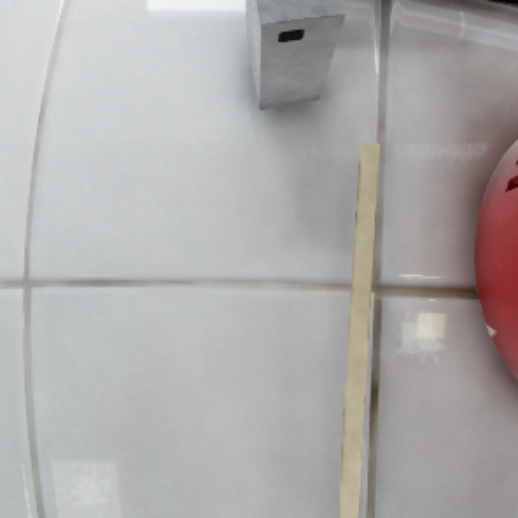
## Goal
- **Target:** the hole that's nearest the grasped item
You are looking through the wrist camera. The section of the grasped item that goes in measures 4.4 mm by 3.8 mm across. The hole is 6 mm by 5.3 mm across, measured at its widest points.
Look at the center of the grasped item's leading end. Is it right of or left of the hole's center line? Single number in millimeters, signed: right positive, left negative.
13
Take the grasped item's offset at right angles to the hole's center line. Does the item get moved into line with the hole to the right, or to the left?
left
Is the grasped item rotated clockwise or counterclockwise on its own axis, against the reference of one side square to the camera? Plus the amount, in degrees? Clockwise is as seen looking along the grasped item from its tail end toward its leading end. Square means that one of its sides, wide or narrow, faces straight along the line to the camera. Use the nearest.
Unclear from this view: probably between 22° clockwise and 21° counterclockwise. A closer look or another angle would help.
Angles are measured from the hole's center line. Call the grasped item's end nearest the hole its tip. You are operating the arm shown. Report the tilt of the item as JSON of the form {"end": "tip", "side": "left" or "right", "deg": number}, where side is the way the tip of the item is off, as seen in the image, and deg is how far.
{"end": "tip", "side": "right", "deg": 15}
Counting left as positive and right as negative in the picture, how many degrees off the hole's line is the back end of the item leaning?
15°
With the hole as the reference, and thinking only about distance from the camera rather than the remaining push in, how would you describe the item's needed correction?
Closer to the camera
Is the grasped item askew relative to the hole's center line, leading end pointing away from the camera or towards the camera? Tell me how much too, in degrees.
6° away
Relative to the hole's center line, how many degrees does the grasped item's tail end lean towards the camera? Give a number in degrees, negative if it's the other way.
6
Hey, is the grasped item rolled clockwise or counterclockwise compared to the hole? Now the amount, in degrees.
Unclear from this view: somewhere between 5° counterclockwise and 48° counterclockwise. A closer look or another angle would help.
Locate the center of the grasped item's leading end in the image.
[370, 145]
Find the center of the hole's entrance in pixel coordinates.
[291, 35]
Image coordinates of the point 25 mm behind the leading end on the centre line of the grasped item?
[363, 248]
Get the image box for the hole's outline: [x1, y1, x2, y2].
[278, 28, 305, 42]
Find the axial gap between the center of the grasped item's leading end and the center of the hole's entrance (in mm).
29
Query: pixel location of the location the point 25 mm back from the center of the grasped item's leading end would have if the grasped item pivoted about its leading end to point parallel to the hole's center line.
[392, 248]
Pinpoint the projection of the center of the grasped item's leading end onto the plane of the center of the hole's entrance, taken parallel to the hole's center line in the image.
[347, 40]
